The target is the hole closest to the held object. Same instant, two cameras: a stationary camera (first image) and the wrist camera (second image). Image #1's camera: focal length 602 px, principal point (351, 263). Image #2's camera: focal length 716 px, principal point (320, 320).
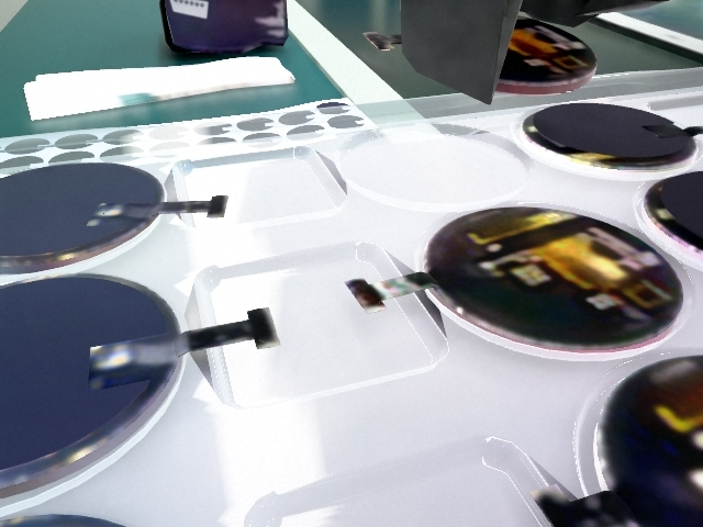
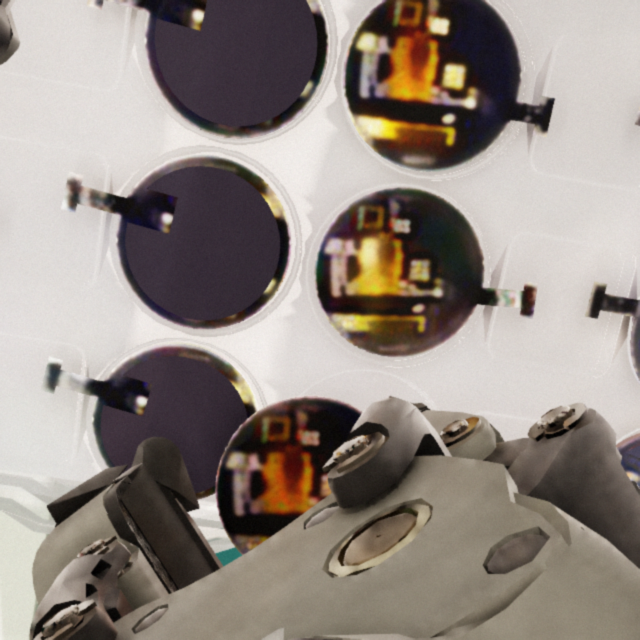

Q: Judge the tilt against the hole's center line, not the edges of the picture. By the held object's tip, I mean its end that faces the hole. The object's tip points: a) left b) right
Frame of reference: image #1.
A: a
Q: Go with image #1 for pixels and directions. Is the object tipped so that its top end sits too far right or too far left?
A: right
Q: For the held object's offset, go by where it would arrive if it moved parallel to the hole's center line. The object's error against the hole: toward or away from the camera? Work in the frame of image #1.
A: Away
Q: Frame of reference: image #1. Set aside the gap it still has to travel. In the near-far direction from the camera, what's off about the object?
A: It's too far from the camera.
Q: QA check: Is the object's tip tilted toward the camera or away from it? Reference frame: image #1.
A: The tip is tilted 6° away from the camera.
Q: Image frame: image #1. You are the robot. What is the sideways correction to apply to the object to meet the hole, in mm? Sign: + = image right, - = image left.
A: -13 mm
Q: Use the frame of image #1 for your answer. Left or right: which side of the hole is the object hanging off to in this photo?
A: right
